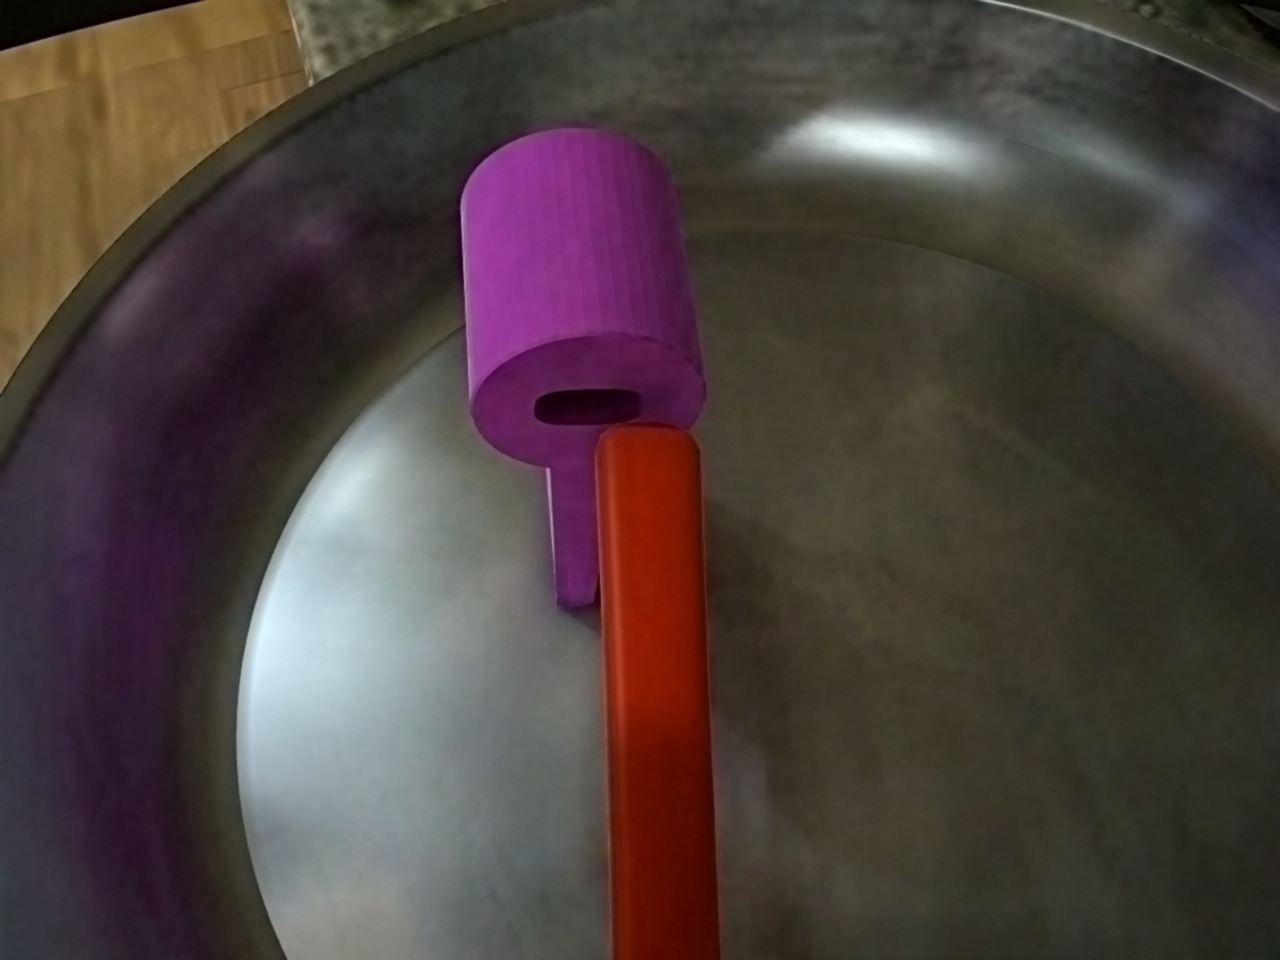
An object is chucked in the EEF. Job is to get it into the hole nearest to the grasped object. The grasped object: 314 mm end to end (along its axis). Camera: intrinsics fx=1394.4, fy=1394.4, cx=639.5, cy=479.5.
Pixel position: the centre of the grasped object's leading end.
x=646, y=428
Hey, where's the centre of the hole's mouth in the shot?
x=589, y=407
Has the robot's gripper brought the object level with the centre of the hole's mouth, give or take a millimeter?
no
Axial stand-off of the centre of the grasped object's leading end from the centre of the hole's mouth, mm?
7.2 mm
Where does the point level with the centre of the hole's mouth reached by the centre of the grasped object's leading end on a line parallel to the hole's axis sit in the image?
x=642, y=391
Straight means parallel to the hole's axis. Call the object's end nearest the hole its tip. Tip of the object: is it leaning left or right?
Right.
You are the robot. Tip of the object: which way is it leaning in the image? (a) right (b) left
a
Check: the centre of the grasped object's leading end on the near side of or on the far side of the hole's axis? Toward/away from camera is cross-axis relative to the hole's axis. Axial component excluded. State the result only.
near side
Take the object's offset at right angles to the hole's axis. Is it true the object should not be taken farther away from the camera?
No
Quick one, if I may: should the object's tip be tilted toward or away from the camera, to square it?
Toward
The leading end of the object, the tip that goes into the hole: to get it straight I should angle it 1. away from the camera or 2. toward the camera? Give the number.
2
